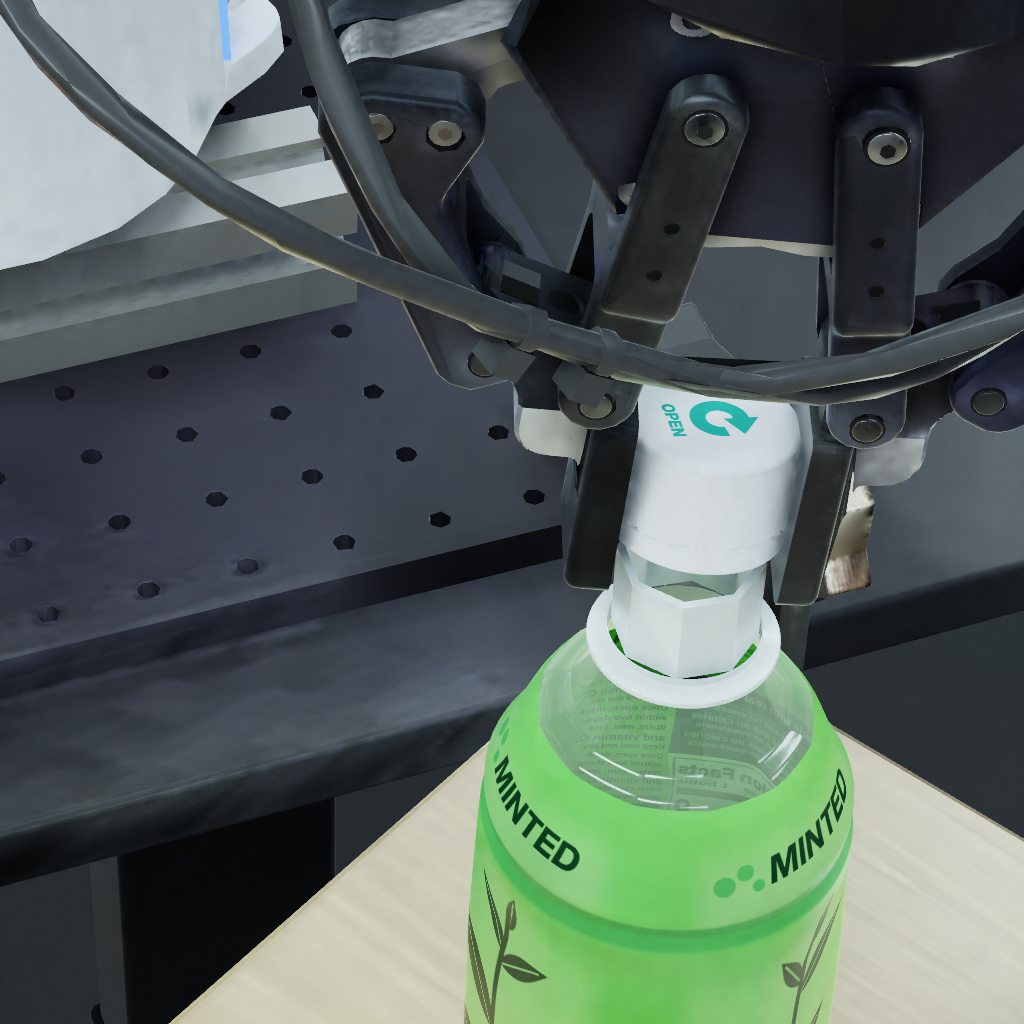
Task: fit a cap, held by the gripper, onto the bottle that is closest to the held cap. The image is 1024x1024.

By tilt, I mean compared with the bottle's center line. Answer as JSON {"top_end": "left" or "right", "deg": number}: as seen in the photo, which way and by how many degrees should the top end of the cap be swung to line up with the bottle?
{"top_end": "left", "deg": 3}
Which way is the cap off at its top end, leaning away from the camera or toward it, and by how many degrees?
Away from the camera, 8°
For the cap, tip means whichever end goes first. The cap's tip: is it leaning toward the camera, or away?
toward
